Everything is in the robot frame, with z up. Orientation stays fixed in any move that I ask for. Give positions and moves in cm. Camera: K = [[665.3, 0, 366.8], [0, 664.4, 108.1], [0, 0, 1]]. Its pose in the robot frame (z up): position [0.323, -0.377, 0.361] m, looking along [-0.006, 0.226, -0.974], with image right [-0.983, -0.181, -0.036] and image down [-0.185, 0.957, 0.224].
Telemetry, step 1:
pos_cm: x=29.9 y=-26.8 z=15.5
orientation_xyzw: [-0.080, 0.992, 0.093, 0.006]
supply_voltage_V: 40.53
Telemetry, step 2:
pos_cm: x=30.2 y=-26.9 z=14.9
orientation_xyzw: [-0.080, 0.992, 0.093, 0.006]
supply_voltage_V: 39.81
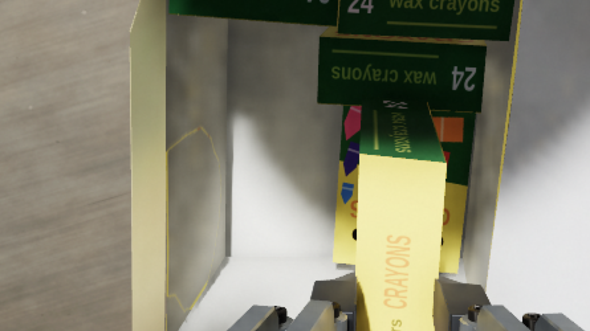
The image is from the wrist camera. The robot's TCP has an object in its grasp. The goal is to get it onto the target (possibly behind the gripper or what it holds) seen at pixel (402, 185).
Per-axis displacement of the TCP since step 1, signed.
x=0.3 y=-0.1 z=-0.6
